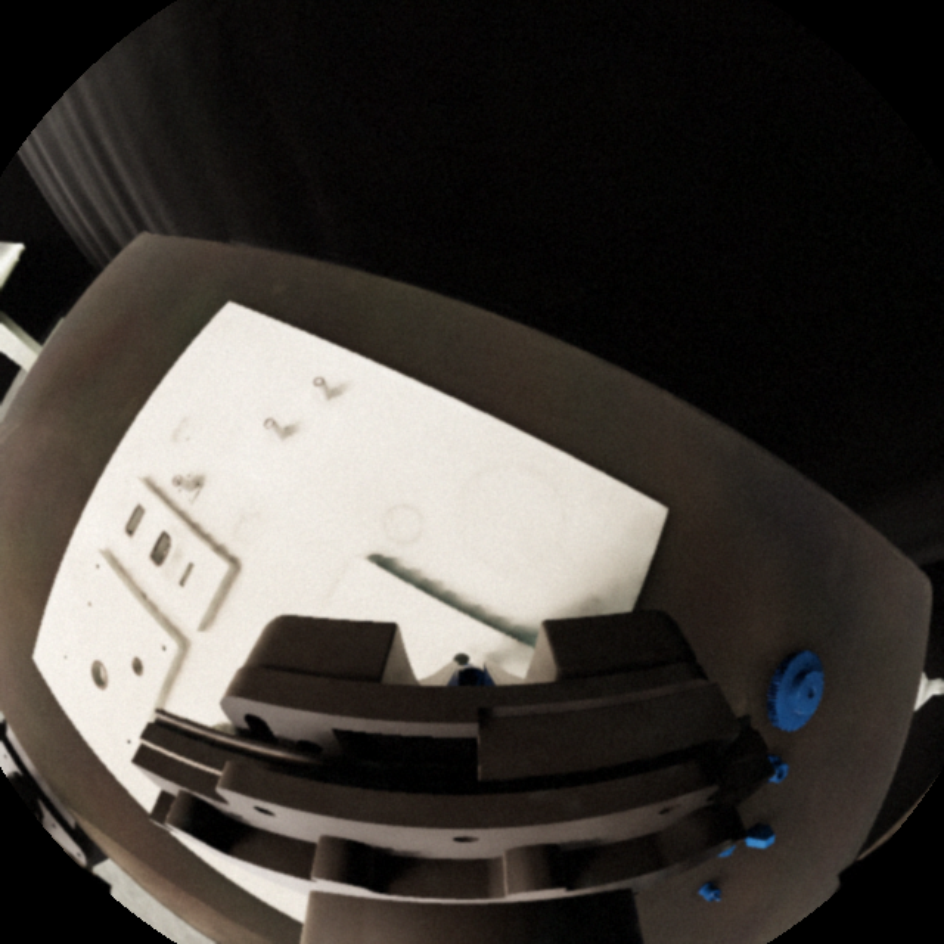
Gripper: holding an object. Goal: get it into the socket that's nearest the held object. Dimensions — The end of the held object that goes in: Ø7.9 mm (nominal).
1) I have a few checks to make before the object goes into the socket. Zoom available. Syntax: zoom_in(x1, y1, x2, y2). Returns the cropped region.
zoom_in(390, 590, 540, 740)
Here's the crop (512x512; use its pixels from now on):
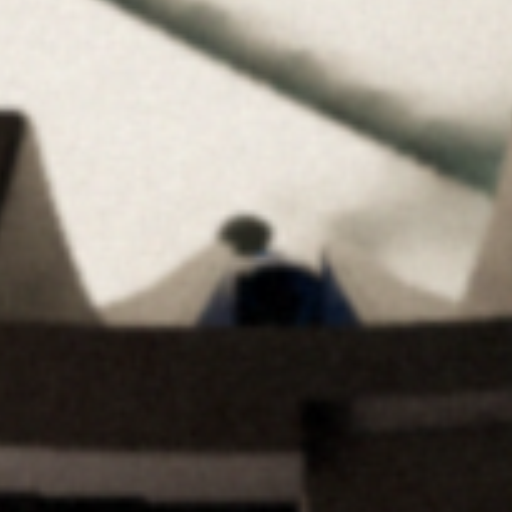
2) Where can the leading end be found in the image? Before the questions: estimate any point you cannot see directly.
(271, 275)
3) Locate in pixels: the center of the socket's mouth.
(246, 243)
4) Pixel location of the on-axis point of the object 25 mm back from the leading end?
(278, 307)
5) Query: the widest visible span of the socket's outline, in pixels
61 px
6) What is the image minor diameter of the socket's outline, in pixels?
57 px
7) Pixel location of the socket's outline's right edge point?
(277, 243)
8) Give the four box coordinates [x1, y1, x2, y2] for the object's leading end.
[243, 248, 300, 302]
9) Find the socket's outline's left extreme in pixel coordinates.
(216, 243)
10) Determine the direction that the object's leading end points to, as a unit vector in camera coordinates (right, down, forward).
[-0.04, 0.35, 0.94]
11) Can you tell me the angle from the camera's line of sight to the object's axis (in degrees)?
9°
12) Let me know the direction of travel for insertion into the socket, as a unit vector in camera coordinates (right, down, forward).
[-0.05, 0.34, 0.94]
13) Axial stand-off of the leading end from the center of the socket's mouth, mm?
Can't tell exactly from nearly end-on: roughly 1 to 22 mm. A side view would help.
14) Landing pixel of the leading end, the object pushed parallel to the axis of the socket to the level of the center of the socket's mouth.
(268, 263)
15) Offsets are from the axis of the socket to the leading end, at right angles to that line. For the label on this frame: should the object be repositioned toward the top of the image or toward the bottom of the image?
Top
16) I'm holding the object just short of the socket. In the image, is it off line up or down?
down
